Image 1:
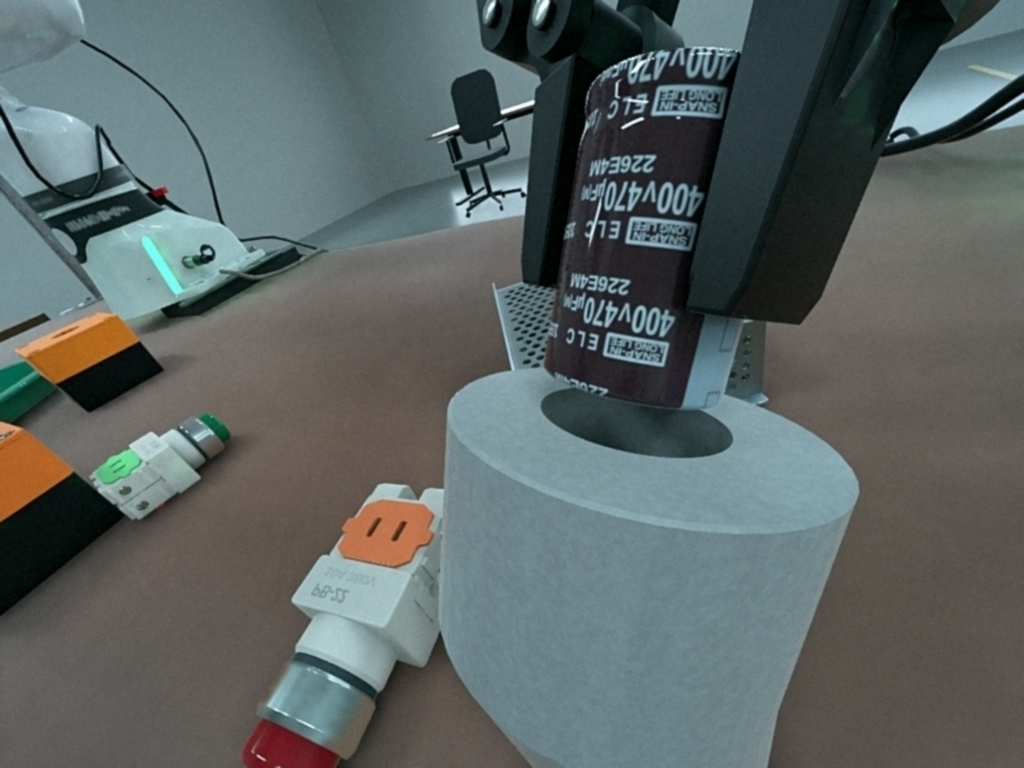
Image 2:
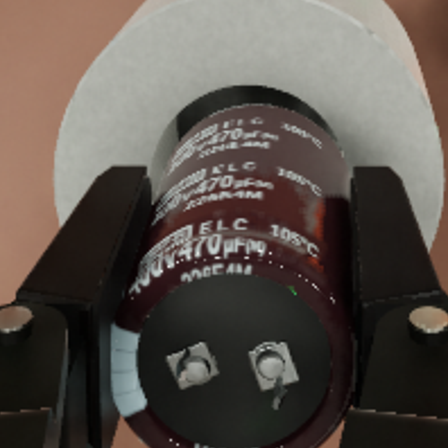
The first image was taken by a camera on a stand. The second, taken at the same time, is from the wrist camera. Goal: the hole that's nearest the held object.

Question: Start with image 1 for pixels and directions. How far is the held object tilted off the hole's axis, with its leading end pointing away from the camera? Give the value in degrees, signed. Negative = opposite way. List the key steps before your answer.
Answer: Leading end at (627, 383)
50 mm back along its center line: (694, 73)
If it were straight, that would be at (683, 64)
The difference has a component of 9.1 px farther from the camera
At about 2.86 px/mm, that's 9.1 / 2.86 = 3.2 mm
Its rear end leans asin(3.2 / 50) = 4° that way, so its leading end points closer to the camera
=> -4
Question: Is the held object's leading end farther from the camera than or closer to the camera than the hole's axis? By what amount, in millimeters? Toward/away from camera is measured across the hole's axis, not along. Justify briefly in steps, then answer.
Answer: Image 1: leading end at (627, 383), hole at (631, 415)
Image 2: leading end at (257, 192), hole at (248, 181)
Let g be the gap along the axis, d the offset away from image 1's camera, and s the offset to the right in image 1
s ≈ -1.8 mm
In image 1 it looks 5.6 mm out along the axis: 0.95 g + 0.32 d = 5.6
In image 2 it looks 1.8 mm across the axis (right is positive): 0.76 d - 0.65 s = 1.8
Solving: g = 5.6 mm, d = 0.8 mm
=> 0.8 mm farther
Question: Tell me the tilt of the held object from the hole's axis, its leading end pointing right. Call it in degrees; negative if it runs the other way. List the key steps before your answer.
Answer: Leading end at (627, 383)
50 mm back along its center line: (694, 73)
If it were straight, that would be at (683, 64)
The difference has a component of 12.7 px right
At about 6.97 px/mm, that's 12.7 / 6.97 = 1.8 mm
Its rear end leans asin(1.8 / 50) = 2° that way, so its leading end points left
=> -2
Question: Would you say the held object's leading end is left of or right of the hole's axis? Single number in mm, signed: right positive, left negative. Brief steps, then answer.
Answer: Leading end at (627, 383), hole at (631, 415)
Gap along the axis ≈ 5.6 mm
Pushed straight in, it lands at (622, 411)
Its miss has a component of 9.9 px left
Scale that way ≈ 5.58 px/mm
Offset = 9.9 / 5.58 = 1.8 mm
=> -1.8
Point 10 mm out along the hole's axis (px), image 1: (641, 362)
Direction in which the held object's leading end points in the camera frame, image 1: [-0.14, 0.96, 0.24]
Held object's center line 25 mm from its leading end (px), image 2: (246, 273)
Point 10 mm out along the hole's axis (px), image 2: (243, 204)
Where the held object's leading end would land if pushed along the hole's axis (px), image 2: (260, 179)
